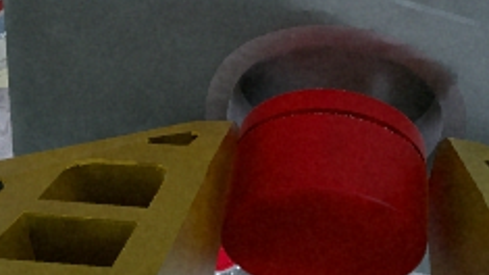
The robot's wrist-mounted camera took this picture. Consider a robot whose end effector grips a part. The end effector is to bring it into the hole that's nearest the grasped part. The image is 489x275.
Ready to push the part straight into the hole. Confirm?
Yes. It's lined up and straight, so slide it straight in.
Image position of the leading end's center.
(329, 152)
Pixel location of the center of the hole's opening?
(333, 124)
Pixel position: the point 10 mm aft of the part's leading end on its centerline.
(324, 207)
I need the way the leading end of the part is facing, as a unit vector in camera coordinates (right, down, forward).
[0.06, -0.73, 0.68]
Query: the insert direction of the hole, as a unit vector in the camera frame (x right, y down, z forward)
[0.05, -0.72, 0.69]
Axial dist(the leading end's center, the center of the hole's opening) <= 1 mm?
No
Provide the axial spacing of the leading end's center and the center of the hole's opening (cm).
0.57
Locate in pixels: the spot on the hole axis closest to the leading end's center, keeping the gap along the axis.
(330, 152)
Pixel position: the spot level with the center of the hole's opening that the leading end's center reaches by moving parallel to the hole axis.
(332, 124)
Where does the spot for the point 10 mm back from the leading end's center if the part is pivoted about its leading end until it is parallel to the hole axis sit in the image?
(325, 207)
